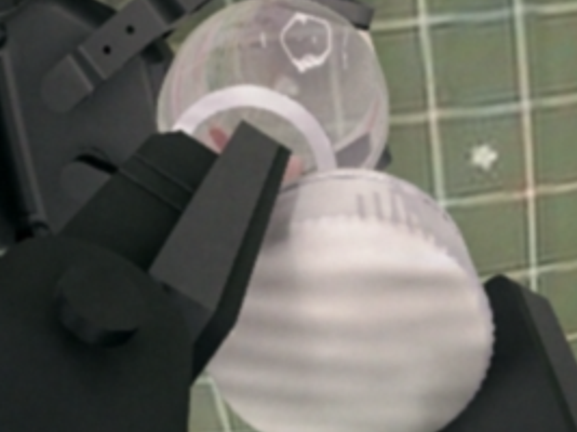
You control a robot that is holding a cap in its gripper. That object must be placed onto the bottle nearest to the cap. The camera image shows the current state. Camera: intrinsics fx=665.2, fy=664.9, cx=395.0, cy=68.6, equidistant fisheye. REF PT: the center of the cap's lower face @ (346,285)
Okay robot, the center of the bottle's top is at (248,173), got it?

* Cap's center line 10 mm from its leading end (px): (347,326)
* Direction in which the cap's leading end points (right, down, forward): [-0.08, -0.16, 0.98]
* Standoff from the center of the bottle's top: 0.044 m
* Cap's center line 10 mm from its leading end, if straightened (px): (347,326)
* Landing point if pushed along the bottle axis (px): (343,176)

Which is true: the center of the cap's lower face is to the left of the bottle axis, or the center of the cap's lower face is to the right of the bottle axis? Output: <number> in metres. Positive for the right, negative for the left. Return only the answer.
0.017

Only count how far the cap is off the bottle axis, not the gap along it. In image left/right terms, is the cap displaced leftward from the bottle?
No

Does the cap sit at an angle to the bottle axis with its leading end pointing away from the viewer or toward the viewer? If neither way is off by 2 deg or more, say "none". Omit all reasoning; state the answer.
none
